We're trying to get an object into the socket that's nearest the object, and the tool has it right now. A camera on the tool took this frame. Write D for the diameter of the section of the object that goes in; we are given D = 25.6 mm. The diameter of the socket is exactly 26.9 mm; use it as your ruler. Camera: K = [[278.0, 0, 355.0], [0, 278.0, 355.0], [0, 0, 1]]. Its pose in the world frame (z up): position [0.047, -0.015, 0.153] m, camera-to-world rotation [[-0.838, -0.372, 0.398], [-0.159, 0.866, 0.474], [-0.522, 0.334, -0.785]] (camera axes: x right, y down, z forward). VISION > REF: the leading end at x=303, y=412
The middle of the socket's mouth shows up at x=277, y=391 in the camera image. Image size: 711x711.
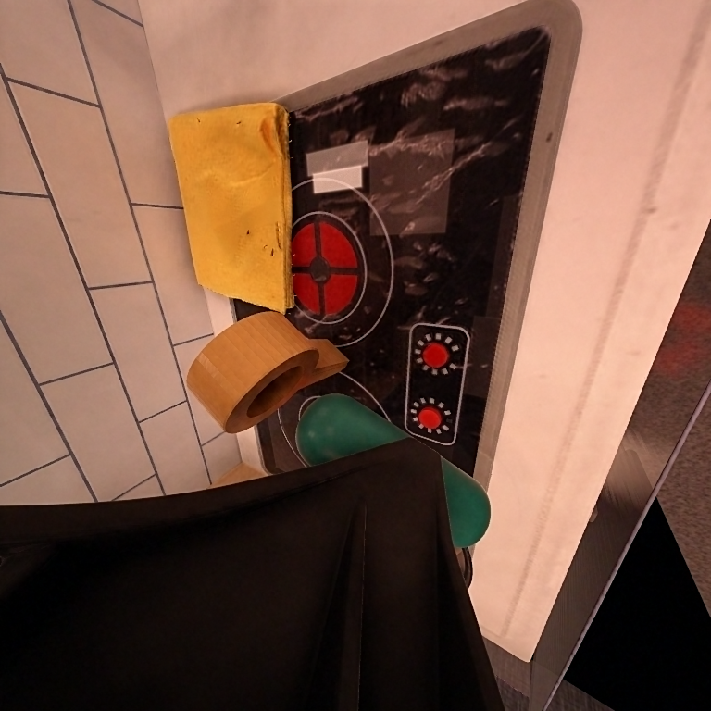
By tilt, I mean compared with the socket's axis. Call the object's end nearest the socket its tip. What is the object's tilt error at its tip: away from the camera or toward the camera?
The tip is off by 10.6° toward the camera.
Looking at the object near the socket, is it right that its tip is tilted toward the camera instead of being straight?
Yes
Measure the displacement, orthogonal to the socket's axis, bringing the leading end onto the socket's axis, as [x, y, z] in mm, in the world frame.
[4.4, 10.5, -6.5]
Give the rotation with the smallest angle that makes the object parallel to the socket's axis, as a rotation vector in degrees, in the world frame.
[7, 16, 0]
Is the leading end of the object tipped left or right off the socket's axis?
left
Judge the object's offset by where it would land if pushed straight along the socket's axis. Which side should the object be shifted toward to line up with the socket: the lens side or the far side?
the far side
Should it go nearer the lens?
No
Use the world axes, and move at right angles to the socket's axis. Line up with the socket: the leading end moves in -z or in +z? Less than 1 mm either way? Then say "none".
-z
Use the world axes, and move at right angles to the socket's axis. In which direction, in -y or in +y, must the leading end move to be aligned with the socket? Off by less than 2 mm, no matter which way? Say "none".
+y
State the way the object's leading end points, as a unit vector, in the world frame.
[0.88, -0.37, 0.30]
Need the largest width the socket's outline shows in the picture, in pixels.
74
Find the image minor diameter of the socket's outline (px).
20
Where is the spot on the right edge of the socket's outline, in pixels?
x=303, y=367
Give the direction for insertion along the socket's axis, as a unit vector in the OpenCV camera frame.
[-0.71, -0.68, 0.18]
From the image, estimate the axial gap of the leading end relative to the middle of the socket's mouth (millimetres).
15
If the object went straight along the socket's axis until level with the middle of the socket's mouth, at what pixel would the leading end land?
x=273, y=380
